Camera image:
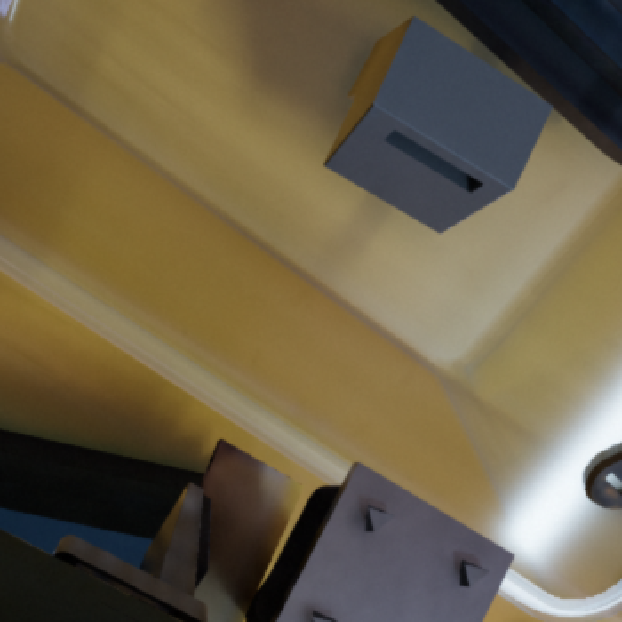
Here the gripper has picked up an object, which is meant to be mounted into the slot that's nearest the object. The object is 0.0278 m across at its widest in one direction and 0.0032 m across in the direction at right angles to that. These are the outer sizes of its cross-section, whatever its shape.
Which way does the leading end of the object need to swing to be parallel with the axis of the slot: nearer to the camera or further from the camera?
Nearer
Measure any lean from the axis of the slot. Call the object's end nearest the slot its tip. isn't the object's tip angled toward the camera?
no
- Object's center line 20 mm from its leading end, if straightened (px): (232, 524)
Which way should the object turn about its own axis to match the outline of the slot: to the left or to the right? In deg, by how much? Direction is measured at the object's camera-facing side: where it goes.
3° left
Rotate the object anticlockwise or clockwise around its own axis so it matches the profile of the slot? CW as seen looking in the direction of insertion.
Anticlockwise
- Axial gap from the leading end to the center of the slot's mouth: 105.7 mm
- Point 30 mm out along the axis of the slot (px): (392, 251)
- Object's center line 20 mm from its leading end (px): (235, 524)
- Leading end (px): (263, 460)
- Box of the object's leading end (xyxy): [218, 438, 305, 481]
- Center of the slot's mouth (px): (433, 162)
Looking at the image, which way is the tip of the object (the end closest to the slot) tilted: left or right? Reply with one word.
left
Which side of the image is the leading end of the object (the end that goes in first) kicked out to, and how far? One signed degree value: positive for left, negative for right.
2°
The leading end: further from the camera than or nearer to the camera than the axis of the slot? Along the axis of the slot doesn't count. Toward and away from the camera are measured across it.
Nearer
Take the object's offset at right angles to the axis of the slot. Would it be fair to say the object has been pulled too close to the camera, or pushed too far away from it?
pulled
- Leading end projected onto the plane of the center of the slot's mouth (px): (422, 120)
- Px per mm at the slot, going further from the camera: 1.8
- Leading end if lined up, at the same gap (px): (286, 475)
